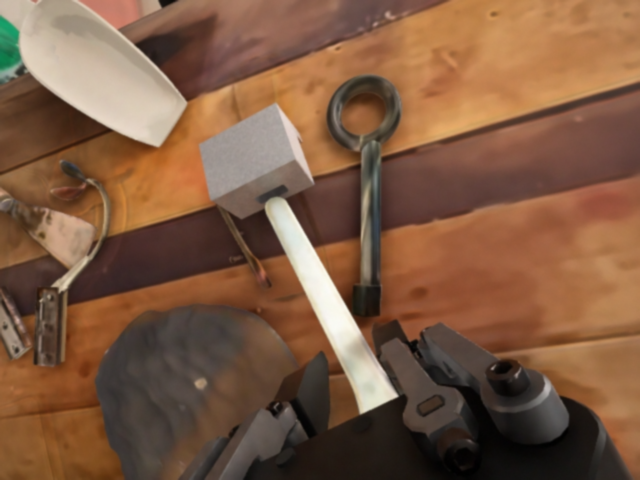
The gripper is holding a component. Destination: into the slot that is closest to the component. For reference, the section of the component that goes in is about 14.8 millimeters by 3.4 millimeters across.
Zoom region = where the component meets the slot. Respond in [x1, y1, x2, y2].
[200, 170, 320, 290]
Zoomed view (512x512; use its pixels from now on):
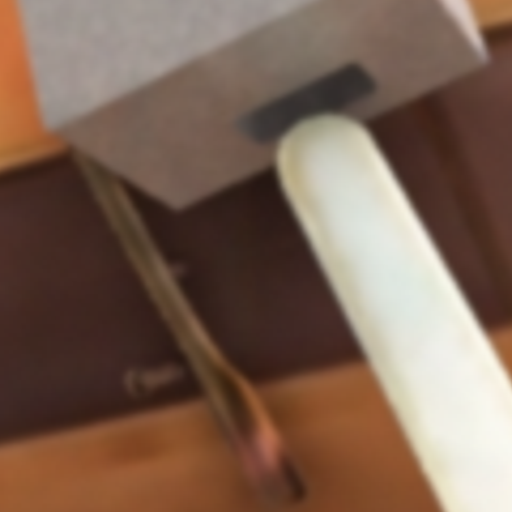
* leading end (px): (306, 123)
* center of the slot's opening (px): (306, 105)
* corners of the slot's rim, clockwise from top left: (228, 122), (356, 60), (382, 88), (259, 147)
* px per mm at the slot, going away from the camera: 3.8
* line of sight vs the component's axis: 67°
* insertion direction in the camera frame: [-0.30, -0.88, 0.37]
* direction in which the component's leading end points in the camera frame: [-0.48, -0.85, 0.20]
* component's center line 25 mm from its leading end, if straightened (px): (352, 278)
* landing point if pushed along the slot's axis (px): (298, 98)

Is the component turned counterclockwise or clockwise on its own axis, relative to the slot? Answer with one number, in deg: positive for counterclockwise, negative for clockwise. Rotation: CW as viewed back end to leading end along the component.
-19

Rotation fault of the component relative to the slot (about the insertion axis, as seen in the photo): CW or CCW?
CW

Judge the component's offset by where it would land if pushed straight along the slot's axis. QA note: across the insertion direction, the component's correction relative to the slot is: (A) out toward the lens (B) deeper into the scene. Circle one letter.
B

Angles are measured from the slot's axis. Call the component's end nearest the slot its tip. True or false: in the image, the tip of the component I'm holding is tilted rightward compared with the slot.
False

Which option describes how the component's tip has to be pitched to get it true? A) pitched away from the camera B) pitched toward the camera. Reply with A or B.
A

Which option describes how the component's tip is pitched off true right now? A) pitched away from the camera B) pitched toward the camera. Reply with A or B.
B
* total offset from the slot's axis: 2.4 mm
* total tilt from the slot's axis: 14°
